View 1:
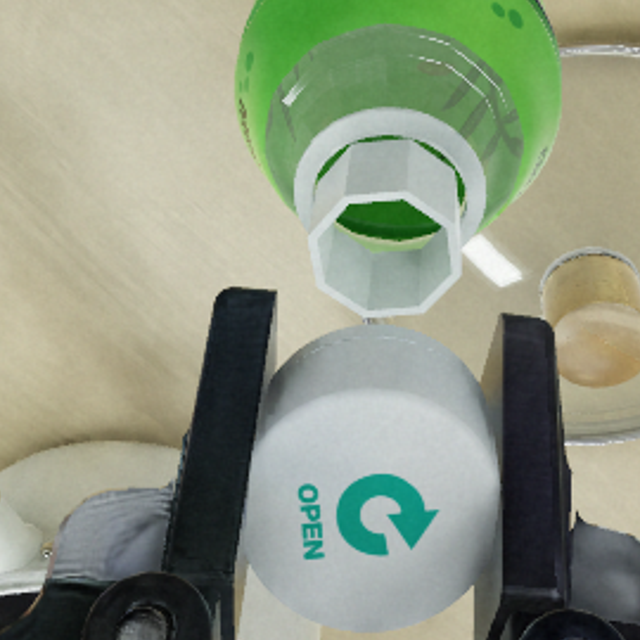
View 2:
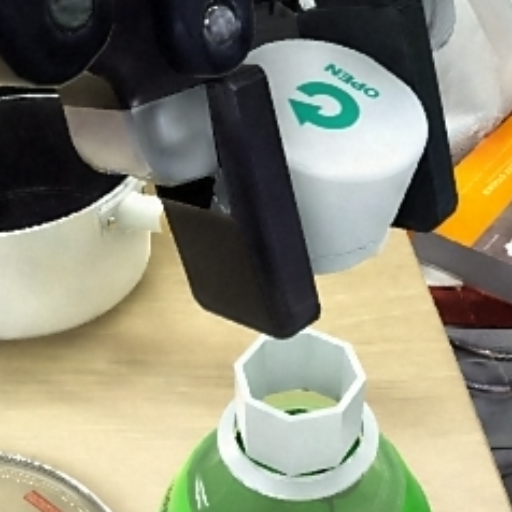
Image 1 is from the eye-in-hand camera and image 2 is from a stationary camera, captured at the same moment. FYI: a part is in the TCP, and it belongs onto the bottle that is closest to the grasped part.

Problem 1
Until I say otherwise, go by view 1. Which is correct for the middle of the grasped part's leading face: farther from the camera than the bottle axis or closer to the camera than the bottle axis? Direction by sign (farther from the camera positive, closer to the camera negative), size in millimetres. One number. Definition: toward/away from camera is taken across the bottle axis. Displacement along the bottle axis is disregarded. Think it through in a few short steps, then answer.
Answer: View 1: leading end at (373, 434), bottle at (385, 257)
View 2: leading end at (297, 199), bottle at (298, 371)
Let g be the gap along the axis, d the offset away from view 1's camera, and s the offset to the right in view 1
s ≈ 0.5 mm
In view 1 it looks 22.4 mm out along the axis: 0.56 g + 0.83 d = 22.4
In view 2 it looks -0.9 mm across the axis (right is positive): -0.76 d - 0.65 s = -0.9
Solving: g = 38.9 mm, d = 0.8 mm
=> 0.8
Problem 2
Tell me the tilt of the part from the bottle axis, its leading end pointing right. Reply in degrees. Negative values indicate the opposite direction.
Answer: -1
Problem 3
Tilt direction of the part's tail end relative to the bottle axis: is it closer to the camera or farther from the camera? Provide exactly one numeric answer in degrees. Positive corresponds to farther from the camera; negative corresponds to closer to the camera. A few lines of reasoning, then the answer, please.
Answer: If it were straight, the part would be seen about 42° from end-on
It's seen about 25° from end-on
Its tail end leans 42 - 25 = 17° closer to the camera, so its leading end points farther from the camera
=> -17
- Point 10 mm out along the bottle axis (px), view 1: (382, 294)
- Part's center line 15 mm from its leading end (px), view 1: (371, 490)
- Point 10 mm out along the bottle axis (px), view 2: (299, 334)
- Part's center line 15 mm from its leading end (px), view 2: (320, 130)
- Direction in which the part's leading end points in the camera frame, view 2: [-0.21, 0.77, 0.60]
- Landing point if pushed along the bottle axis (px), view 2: (294, 371)
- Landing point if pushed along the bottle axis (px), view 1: (388, 261)
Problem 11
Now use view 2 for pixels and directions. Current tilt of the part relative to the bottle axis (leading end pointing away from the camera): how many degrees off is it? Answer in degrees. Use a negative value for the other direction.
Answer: 12
